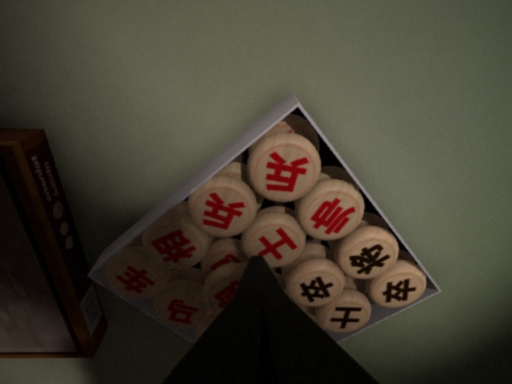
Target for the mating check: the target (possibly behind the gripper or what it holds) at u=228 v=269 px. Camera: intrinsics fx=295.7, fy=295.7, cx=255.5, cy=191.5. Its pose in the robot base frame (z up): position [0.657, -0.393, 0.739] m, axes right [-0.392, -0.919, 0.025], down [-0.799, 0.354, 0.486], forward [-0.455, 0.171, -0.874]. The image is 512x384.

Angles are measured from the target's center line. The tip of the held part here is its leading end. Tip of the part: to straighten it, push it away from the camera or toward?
Toward

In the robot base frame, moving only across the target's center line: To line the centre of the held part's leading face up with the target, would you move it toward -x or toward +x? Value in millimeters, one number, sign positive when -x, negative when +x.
-1.9
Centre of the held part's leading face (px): (236, 285)

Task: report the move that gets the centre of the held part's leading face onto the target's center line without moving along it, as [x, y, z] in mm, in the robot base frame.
[1.9, 3.1, 0.0]
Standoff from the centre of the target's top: 9.2 mm

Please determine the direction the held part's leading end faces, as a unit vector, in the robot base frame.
[-0.11, 0.04, -0.99]
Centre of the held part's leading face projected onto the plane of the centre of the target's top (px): (236, 270)
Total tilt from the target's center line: 7 degrees
